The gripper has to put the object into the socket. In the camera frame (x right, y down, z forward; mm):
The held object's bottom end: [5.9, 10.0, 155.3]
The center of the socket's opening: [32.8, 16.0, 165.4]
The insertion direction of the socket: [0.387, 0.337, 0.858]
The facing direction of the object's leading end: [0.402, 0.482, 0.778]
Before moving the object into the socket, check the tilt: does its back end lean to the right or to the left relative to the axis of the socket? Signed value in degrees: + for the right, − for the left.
-1
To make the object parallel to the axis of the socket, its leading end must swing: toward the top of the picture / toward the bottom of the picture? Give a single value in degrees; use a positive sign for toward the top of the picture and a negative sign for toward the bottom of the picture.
9
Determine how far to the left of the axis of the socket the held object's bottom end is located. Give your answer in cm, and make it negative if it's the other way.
2.03
